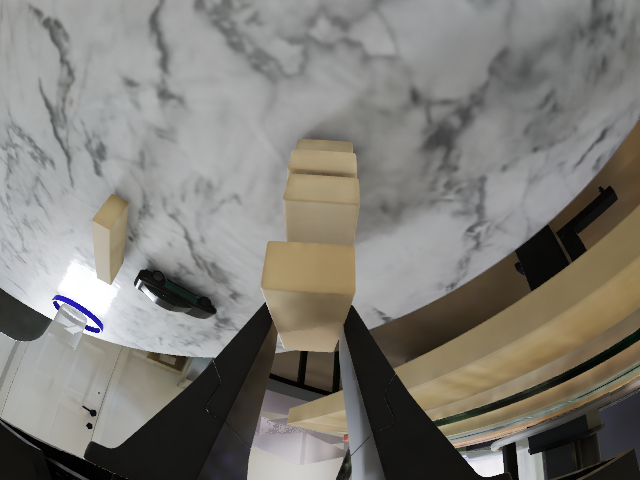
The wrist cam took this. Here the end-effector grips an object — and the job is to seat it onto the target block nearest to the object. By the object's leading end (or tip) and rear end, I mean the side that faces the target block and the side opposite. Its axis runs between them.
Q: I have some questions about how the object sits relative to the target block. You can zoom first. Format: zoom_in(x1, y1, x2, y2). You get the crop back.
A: zoom_in(150, 120, 450, 420)
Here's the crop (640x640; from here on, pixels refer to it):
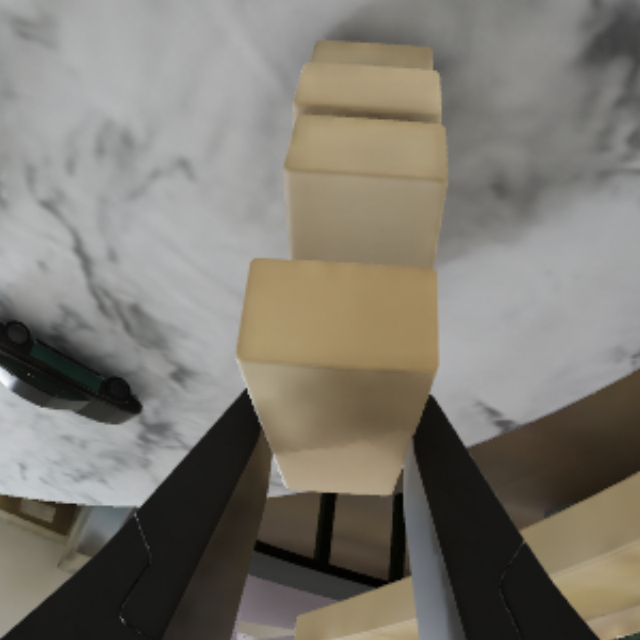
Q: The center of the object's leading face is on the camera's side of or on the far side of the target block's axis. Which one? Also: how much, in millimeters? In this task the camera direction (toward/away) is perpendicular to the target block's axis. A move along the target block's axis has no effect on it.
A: camera's side, 3 mm
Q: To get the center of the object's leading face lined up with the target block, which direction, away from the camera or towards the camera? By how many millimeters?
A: away, 3 mm
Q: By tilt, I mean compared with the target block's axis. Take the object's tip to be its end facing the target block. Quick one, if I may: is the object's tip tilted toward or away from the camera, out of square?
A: Toward
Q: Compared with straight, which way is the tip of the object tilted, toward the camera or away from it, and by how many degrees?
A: Toward the camera, 11°
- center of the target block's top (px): [357, 324]
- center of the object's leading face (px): [342, 372]
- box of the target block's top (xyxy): [279, 166, 451, 422]
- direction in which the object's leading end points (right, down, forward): [0.05, -0.84, 0.54]
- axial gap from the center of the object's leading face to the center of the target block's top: 13 mm
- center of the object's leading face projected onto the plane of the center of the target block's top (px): [348, 314]
